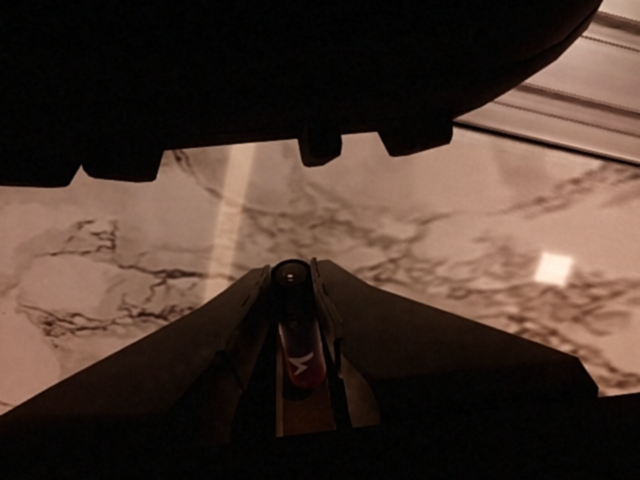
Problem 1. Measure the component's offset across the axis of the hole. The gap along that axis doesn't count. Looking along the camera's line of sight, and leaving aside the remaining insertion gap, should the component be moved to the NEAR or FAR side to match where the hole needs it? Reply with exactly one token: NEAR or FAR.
FAR
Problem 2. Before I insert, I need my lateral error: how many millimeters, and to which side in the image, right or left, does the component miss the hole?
3.7 mm, right
